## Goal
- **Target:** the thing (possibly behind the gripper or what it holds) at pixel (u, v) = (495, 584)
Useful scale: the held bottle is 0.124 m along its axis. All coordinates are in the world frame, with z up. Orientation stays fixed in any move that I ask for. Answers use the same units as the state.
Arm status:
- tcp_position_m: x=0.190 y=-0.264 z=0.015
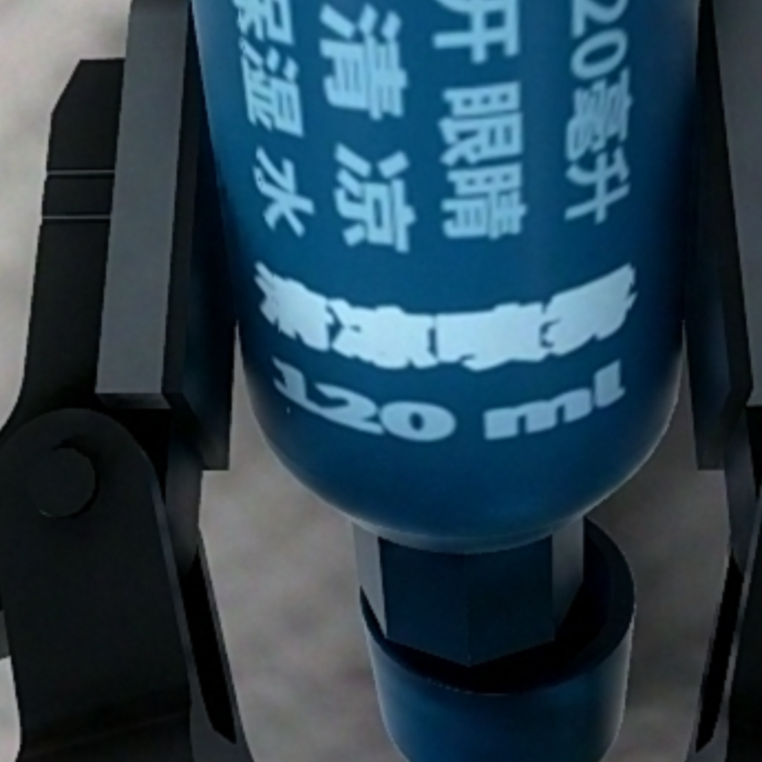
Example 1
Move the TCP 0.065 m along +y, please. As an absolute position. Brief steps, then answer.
Now at x=0.190 y=-0.264 z=0.015
Move by x=0.000 y=0.065 z=0.000
x: 0.190 + 0.000 = 0.190
y: -0.264 + 0.065 = -0.199
z: 0.015 + 0.000 = 0.015
So: x=0.190 y=-0.199 z=0.015
